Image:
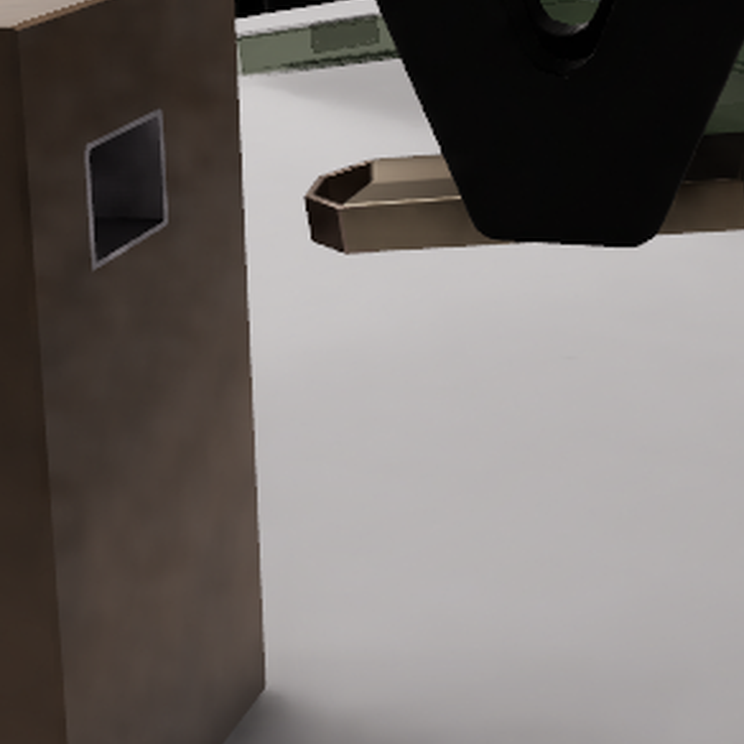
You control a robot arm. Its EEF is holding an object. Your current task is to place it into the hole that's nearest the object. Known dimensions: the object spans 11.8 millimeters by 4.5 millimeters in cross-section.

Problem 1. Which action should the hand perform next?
Tilt the object's rear end 5.0° toward the bottom of the picture, pivoting on its leading end. Twist it 9.4° clockwise, as seen from its rear end. Move the object 5.2 mm to the far side. Then push it straight in.

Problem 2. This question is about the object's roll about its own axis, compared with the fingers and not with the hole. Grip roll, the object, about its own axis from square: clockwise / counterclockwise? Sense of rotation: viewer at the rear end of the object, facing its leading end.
Counterclockwise

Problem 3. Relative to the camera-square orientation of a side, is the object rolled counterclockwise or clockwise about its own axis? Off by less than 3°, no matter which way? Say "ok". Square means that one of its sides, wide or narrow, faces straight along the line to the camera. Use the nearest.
Counterclockwise
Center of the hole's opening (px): (128, 186)
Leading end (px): (314, 208)
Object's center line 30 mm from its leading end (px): (660, 186)
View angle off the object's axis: 72.7°
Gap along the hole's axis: 19.6 mm
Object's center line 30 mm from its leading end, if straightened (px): (661, 217)
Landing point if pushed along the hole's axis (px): (107, 203)
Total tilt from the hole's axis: 5.0°
